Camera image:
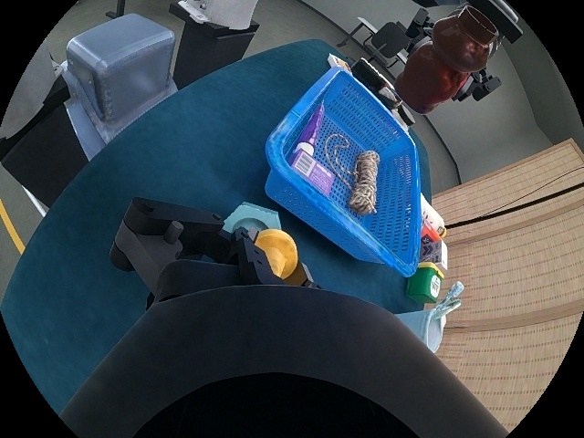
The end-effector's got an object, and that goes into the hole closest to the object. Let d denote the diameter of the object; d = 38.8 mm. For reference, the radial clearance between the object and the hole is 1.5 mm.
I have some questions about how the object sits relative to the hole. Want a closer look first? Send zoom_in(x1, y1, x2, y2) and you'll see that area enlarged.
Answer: zoom_in(180, 140, 350, 310)
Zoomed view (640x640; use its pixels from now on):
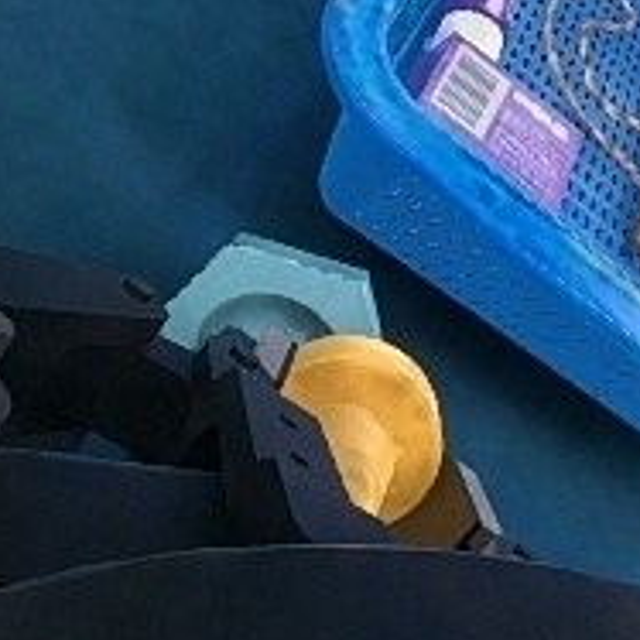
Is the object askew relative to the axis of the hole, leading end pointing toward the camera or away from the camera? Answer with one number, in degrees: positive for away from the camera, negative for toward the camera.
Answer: +1
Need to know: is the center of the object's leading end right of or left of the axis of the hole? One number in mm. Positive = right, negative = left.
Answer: +22.0
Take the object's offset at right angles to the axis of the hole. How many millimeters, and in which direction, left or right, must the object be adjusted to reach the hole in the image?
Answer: 22.0 mm, left
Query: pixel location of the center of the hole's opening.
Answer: [265, 373]
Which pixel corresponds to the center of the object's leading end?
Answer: [348, 418]
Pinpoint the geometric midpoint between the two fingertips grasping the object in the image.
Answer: [343, 445]
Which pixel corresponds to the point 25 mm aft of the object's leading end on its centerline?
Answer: [341, 466]
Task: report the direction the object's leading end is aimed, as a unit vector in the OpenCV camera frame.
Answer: [-0.03, -0.21, 0.98]
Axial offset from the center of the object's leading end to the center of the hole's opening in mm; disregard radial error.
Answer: 29.1 mm
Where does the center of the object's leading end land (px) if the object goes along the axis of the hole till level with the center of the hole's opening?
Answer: [355, 375]
